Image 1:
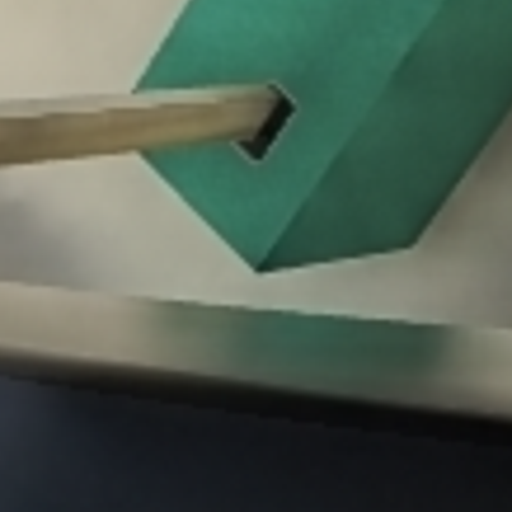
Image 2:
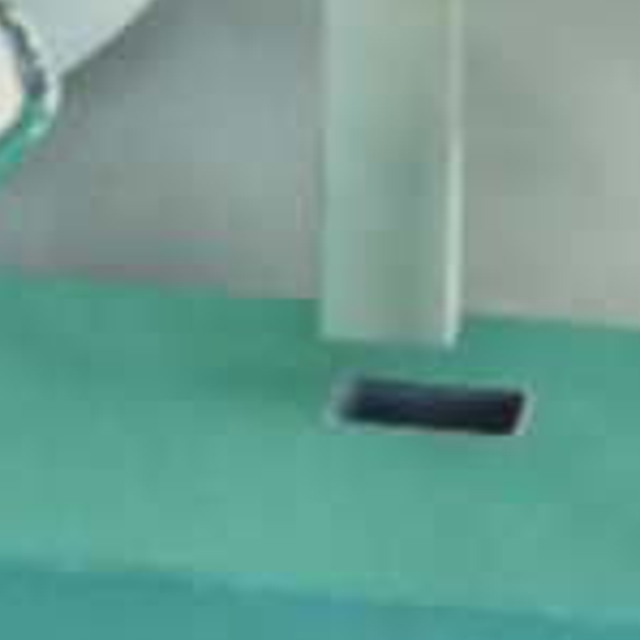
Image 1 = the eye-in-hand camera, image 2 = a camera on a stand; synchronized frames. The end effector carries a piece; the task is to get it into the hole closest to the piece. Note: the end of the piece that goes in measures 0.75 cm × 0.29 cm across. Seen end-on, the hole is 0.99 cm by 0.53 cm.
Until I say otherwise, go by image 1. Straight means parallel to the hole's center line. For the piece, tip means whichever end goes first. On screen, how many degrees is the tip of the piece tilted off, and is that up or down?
2.3°, up

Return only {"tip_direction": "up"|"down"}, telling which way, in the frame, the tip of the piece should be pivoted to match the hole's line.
{"tip_direction": "down"}

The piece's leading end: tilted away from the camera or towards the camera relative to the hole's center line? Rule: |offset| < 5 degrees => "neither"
neither

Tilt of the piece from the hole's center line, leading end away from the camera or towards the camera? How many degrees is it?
3.4 degrees away

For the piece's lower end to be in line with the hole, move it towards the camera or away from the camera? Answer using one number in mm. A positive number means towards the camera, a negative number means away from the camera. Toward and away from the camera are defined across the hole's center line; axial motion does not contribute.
-2

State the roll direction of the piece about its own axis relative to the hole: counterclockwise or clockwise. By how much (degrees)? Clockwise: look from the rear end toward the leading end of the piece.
0.6 degrees counterclockwise
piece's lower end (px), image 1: [259, 111]
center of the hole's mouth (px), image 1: [264, 123]
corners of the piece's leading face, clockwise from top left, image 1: [265, 82], [281, 95], [252, 139], [237, 126]
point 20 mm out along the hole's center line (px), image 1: [175, 126]
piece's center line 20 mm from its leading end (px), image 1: [176, 119]
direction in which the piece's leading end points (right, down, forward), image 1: [0.57, 0.02, 0.82]
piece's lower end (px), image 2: [387, 332]
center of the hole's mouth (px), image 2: [429, 405]
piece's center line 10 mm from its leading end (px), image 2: [391, 160]
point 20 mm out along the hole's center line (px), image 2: [438, 71]
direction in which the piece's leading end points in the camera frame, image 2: [0.00, 0.89, 0.46]
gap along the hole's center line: 4 mm
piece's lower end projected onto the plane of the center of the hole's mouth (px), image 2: [385, 398]
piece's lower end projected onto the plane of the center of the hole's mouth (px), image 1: [275, 110]
